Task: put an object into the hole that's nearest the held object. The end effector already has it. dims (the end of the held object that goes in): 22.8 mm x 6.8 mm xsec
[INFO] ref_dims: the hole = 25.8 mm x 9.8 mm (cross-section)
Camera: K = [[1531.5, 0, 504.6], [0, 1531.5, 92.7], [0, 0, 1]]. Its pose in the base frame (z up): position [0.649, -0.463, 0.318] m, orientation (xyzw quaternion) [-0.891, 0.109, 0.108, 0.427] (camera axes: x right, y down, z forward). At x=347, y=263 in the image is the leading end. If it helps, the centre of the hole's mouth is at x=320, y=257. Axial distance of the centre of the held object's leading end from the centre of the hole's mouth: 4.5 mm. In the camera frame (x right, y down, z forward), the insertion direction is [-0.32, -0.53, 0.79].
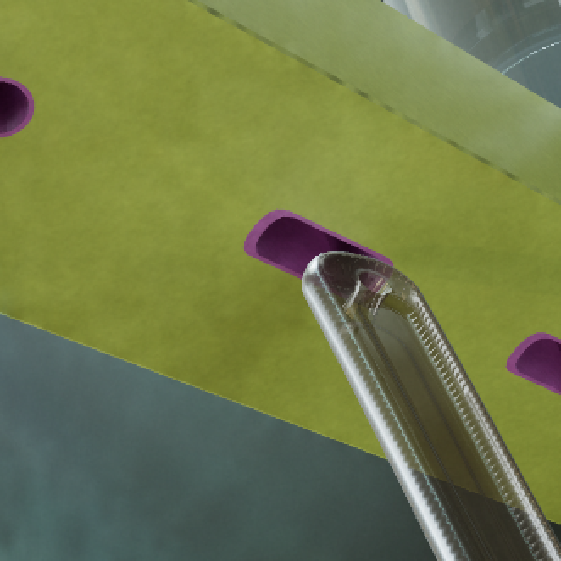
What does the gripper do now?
Swing the object's rear end 4° to the left, pivoting on its leading end. Twist it 12° clockwise, as seen from its rear end. Move the object 4.0 mm to the left. Then guide it straight in.
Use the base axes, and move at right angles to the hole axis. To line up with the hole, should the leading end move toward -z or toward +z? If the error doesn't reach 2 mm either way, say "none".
none
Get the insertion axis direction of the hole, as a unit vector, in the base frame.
[-0.23, 0.97, 0.00]
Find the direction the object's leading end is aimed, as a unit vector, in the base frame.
[-0.30, 0.95, -0.01]
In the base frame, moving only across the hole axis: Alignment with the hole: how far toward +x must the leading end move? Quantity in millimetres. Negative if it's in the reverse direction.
-3.9
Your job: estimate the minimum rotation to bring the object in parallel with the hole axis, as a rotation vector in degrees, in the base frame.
[0, 0, -4]
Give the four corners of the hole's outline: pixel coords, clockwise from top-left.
x=280, y=211, x=390, y=263, x=358, y=300, x=247, y=250
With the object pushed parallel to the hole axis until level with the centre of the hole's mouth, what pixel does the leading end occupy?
x=341, y=248
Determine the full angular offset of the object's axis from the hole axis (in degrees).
4°
